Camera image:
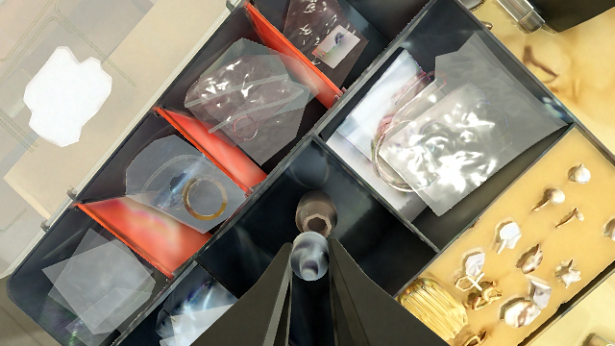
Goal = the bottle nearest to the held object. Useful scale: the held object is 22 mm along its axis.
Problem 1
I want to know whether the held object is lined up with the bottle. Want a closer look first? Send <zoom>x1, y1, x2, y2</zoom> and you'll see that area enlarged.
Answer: <zoom>250, 200, 360, 310</zoom>
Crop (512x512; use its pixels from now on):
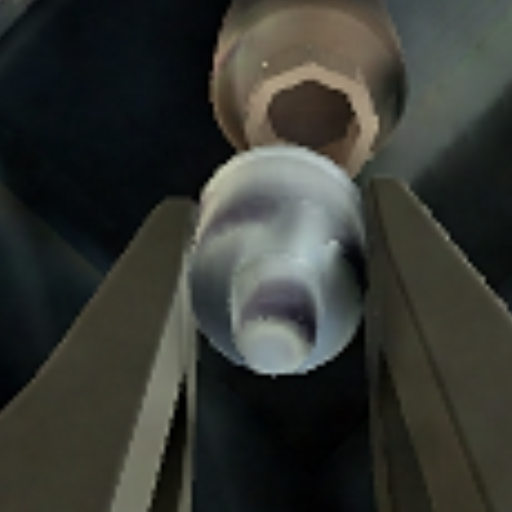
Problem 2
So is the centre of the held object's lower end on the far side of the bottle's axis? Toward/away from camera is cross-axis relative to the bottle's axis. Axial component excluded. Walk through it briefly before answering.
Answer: Leading end at [283, 230], bottle at [309, 128]
Gap along the axis ≈ 2.6 mm
Pushed straight on, it lands at [283, 219]
Its miss has a component of 91.6 px away from the camera
Scale that way ≈ 10.05 px/mm
Offset = 91.6 / 10.05 = 9.1 mm
Answer: Yes
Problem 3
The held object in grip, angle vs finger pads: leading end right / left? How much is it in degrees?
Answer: Right, 2 degrees
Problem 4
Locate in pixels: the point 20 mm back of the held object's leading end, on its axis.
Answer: [277, 330]
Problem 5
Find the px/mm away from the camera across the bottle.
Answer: 10.1
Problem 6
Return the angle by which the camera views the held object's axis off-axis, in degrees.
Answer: 22 degrees
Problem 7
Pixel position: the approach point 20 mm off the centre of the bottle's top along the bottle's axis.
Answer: [309, 206]
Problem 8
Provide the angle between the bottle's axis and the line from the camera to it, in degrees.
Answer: 18 degrees
